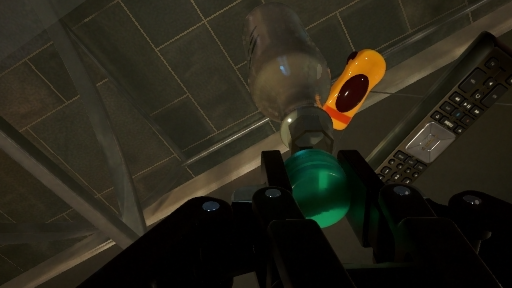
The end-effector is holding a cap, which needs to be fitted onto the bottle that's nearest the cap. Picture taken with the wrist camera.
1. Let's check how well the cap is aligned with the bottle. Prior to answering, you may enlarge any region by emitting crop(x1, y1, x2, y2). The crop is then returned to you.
crop(210, 110, 360, 260)
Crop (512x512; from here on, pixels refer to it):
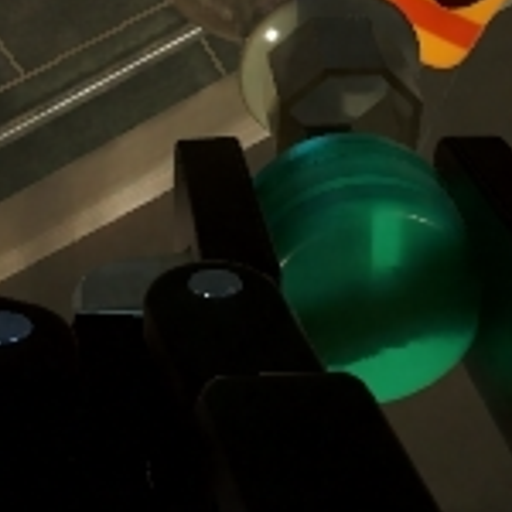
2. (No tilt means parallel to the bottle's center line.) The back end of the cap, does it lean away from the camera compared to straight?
No
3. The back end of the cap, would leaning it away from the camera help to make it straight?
Yes
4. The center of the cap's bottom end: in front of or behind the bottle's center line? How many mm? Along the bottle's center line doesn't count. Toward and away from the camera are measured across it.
8.1 mm in front
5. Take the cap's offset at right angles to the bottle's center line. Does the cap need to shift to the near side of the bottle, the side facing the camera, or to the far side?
far
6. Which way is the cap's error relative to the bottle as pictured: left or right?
Left
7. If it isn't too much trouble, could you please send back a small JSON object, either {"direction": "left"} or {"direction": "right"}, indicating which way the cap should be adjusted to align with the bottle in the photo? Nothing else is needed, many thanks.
{"direction": "right"}
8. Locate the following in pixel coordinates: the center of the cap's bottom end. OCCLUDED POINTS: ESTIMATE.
[341, 230]
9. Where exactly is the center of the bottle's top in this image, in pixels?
[349, 129]
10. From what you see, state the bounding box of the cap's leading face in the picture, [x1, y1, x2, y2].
[229, 129, 452, 324]
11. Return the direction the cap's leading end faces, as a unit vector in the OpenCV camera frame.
[-0.05, -0.44, 0.90]
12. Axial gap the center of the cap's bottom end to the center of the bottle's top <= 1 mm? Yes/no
no
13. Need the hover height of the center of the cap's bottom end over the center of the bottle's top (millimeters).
29.6
